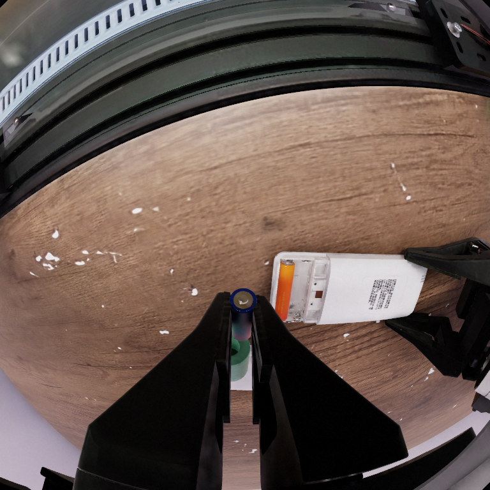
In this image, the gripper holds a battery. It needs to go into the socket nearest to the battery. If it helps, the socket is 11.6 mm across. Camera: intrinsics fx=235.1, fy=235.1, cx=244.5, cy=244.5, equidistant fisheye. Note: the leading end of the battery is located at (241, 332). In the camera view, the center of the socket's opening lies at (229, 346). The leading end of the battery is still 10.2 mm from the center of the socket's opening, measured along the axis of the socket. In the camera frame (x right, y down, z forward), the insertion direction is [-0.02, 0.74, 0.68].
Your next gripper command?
Swing the battery's rear end 10 deg to the far side, pivoting on its leading end. Shift the battery 6.9 mm left and 3.8 mm to the near side. Then guide it straight in.
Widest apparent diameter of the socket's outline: 21 px
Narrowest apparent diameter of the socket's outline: 18 px
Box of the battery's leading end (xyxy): [232, 323, 251, 341]
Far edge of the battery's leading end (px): (241, 323)
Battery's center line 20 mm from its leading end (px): (242, 320)
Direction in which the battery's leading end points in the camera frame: [-0.03, 0.61, 0.79]
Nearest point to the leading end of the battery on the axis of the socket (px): (228, 339)
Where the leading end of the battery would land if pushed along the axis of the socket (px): (241, 340)
